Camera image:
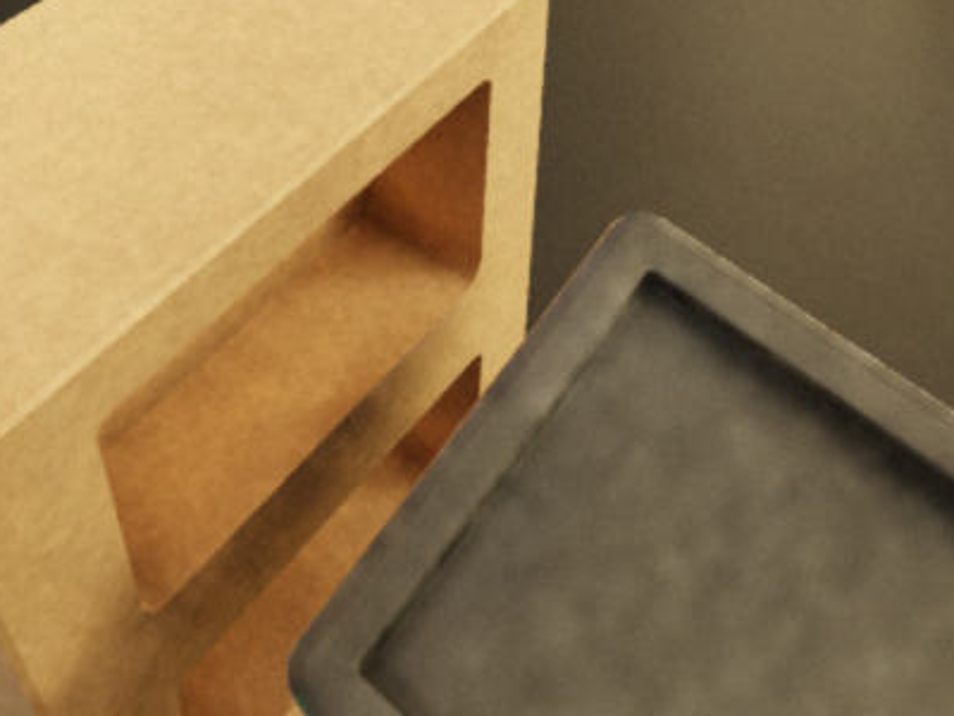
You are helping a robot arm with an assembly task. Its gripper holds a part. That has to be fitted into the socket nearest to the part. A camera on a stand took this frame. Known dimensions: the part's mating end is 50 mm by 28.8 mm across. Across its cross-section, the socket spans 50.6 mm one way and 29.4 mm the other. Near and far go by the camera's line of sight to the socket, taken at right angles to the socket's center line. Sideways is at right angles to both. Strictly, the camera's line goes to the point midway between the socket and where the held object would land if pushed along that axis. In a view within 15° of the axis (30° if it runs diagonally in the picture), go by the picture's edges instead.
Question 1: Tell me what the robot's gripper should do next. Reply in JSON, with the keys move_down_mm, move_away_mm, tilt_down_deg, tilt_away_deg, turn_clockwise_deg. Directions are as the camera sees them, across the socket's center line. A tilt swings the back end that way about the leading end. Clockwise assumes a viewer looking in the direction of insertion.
{"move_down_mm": -1.3, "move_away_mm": -9.3, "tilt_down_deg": -4, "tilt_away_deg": -6, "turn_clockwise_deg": 20}

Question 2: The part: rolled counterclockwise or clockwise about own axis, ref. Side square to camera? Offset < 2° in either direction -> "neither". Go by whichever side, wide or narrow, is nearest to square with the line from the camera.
clockwise
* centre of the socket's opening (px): (327, 335)
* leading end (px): (474, 456)
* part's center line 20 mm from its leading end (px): (661, 607)
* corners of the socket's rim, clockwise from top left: (86, 433), (490, 74), (484, 272), (147, 622)
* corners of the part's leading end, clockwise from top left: (627, 198), (624, 299), (334, 693), (263, 677)
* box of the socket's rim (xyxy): [86, 74, 490, 622]
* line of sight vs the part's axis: 79°
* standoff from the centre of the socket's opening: 15 mm
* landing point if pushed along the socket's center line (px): (353, 371)
